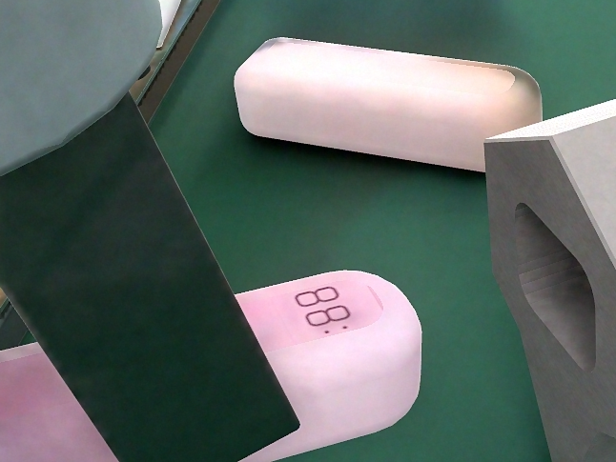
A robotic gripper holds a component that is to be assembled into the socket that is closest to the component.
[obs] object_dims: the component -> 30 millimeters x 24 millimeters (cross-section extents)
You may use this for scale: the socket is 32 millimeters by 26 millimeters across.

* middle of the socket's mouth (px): (553, 286)
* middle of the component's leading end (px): (413, 335)
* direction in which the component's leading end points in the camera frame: [0.93, -0.21, 0.30]
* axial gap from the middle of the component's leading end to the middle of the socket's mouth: 25.1 mm
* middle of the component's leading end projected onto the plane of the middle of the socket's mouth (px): (525, 296)
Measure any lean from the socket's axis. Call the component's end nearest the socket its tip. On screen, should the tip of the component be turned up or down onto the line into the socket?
up
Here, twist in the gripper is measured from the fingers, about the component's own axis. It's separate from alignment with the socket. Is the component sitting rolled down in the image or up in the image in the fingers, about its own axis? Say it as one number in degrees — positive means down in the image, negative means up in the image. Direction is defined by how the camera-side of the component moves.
2
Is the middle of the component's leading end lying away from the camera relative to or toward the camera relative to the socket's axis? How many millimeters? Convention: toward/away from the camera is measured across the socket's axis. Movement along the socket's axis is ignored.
away, 17.4 mm
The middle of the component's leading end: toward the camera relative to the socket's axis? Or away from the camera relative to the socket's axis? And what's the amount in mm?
away, 17.4 mm
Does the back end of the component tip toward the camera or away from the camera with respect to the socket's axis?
toward
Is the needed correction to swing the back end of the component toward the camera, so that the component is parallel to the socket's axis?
no
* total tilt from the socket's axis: 6 deg
